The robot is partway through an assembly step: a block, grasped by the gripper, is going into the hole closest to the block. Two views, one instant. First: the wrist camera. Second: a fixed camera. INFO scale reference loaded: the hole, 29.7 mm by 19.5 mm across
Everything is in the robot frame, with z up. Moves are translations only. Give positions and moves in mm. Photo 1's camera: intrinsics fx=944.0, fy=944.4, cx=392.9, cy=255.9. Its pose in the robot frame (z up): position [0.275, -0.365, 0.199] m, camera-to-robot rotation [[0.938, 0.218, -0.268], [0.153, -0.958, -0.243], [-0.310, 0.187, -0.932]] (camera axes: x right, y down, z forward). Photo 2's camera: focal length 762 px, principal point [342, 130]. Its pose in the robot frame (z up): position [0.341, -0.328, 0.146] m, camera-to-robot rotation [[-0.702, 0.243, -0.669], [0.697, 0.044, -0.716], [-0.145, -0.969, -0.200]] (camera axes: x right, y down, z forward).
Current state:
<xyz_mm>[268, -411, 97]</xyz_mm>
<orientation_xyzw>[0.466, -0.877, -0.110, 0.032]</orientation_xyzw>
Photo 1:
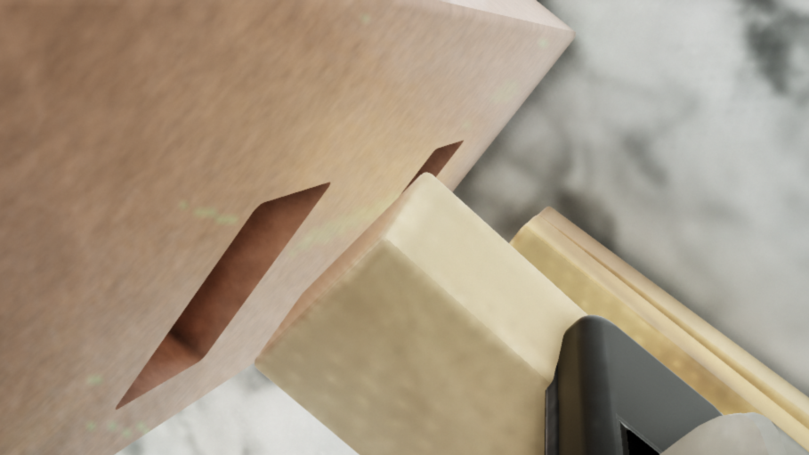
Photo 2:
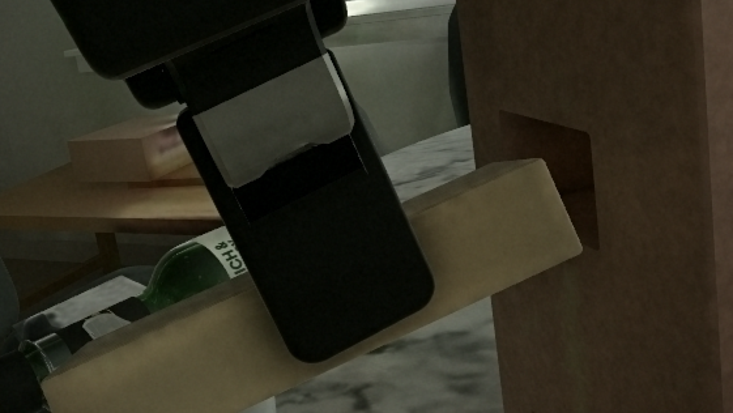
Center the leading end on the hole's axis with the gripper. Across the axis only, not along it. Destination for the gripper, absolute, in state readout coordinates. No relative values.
[263, -421, 97]

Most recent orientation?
[0.466, -0.877, -0.110, 0.032]

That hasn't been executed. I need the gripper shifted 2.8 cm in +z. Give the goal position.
[268, -411, 125]
